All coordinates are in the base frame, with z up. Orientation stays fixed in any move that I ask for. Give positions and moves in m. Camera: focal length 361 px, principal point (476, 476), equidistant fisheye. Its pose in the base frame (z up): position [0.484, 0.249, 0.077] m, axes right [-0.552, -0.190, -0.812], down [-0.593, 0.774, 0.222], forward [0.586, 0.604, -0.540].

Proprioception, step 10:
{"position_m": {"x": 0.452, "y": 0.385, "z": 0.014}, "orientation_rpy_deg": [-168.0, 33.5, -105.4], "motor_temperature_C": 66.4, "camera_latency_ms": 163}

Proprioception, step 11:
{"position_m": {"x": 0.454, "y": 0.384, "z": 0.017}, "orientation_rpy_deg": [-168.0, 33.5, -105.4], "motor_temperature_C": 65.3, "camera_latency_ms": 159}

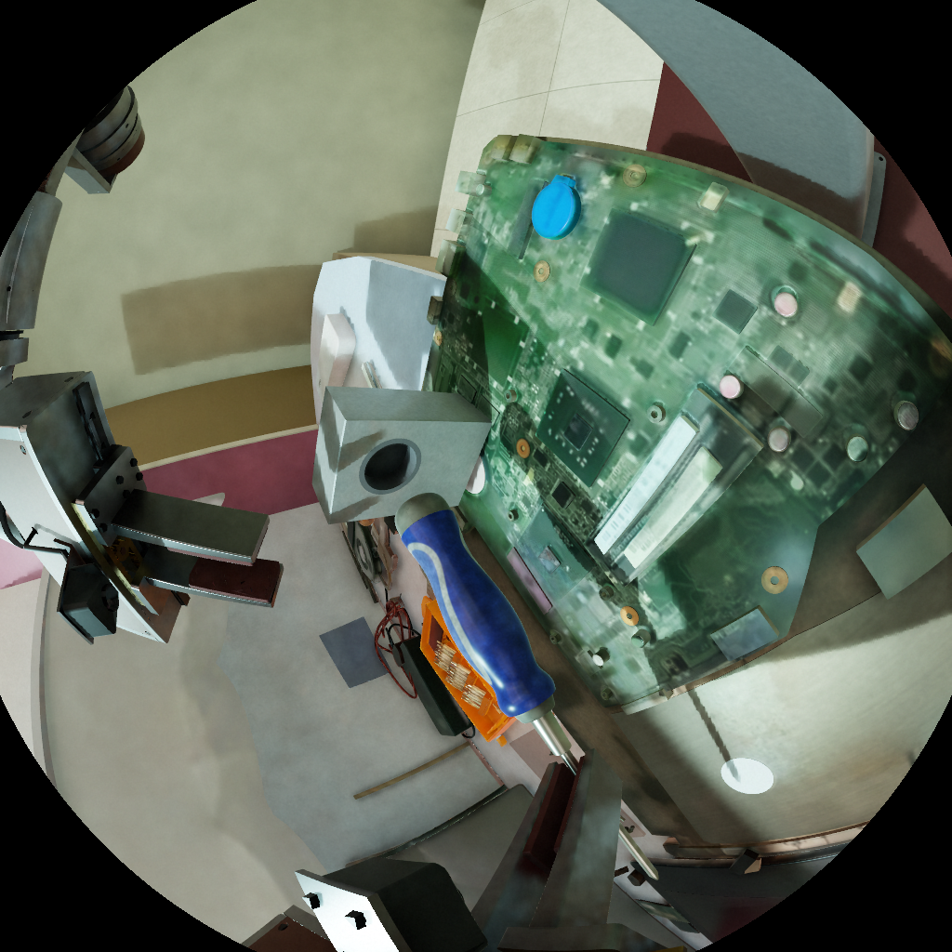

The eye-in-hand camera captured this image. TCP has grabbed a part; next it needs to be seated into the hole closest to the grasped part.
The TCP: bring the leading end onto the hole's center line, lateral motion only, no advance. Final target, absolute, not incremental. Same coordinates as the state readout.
{"x": 0.454, "y": 0.384, "z": 0.017}
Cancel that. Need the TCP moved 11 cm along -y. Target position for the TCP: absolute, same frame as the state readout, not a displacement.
{"x": 0.454, "y": 0.274, "z": 0.017}
